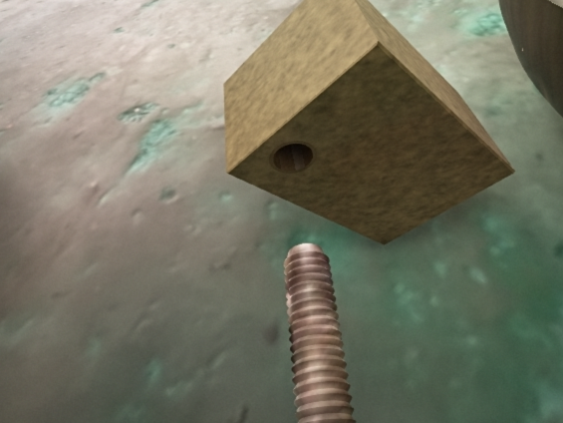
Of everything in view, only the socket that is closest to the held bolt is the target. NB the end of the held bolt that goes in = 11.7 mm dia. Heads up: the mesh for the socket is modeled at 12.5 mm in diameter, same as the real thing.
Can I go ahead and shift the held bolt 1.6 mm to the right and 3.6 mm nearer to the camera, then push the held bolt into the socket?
No. Tilt the held bolt's back end 3° to the right, pivoting on its leading end. Then make that move, and guide it straight in.
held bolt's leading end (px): [305, 252]
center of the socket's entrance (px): [293, 157]
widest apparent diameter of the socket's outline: 41 px
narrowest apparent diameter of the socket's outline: 27 px
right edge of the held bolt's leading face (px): [324, 250]
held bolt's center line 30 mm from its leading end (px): [321, 388]
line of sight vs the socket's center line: 49°

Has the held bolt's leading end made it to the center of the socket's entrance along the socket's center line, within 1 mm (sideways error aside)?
no
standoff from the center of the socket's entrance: 29.5 mm
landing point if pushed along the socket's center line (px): [289, 166]
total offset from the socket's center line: 4.0 mm
